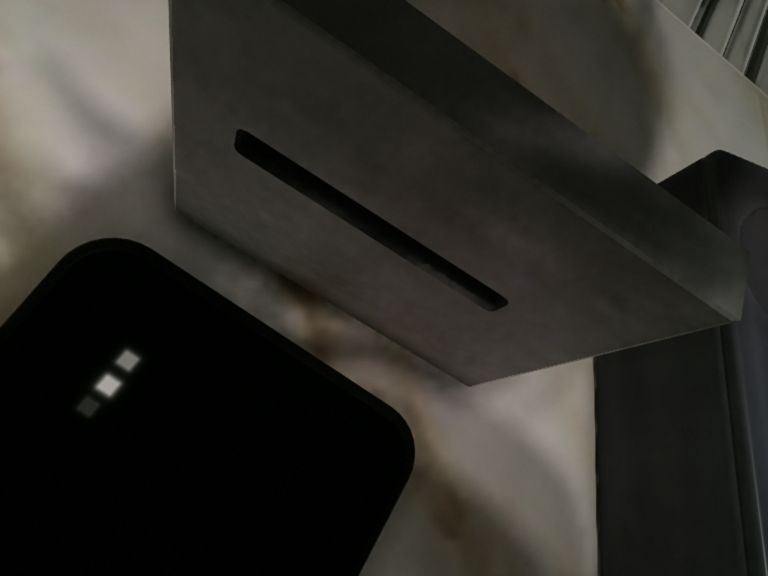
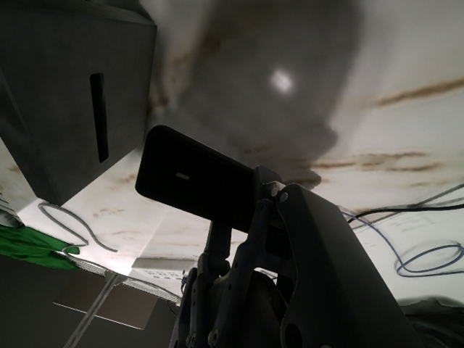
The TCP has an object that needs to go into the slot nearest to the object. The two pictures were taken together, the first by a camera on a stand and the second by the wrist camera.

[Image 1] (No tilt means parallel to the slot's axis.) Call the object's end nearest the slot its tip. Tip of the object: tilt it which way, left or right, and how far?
3° to the left

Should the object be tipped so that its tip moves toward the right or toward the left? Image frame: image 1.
Its tip should move toward the left.

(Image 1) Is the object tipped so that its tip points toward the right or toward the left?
Its tip points toward the right.

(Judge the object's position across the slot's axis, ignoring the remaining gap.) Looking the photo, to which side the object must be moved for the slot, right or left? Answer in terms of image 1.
Right

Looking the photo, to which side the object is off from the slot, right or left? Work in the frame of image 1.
Left

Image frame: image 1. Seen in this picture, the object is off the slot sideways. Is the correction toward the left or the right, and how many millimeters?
Toward the right, 6.6 mm

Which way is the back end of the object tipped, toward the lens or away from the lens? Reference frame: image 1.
Away from the lens

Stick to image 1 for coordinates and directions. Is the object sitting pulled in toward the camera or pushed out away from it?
Pulled in toward the camera, 7.6 mm.

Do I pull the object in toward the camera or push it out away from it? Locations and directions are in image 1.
Push it out away from the camera, 7.6 mm.

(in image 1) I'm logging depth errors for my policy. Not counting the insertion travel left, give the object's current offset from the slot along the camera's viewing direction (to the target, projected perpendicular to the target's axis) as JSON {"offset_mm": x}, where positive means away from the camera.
{"offset_mm": -7.6}
